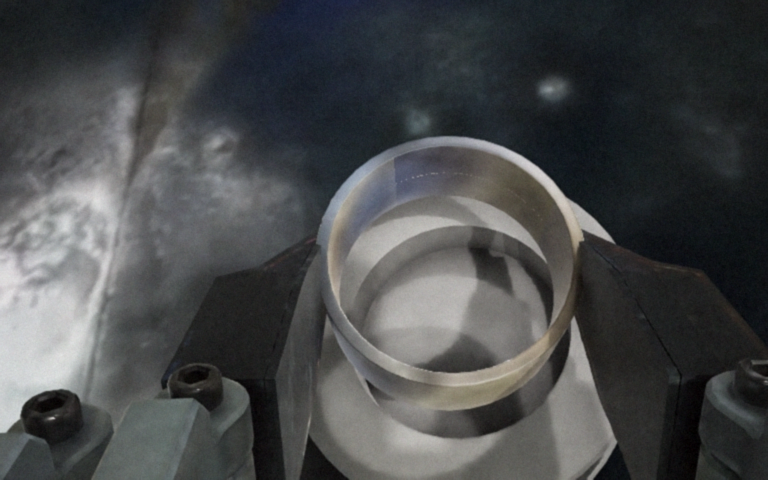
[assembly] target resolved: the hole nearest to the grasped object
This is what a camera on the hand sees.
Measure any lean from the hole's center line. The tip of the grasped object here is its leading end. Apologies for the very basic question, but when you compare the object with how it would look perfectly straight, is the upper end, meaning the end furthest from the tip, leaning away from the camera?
No
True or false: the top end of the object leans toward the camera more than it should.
True
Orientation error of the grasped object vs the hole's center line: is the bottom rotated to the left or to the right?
Left
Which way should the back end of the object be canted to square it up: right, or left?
It should be canted left.
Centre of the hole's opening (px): [456, 325]
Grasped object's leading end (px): [445, 291]
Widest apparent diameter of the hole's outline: 223 px
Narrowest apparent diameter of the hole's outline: 211 px
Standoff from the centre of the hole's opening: 0.018 m
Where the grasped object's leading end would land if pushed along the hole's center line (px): [456, 323]
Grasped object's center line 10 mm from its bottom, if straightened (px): [438, 271]
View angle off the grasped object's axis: 19 degrees
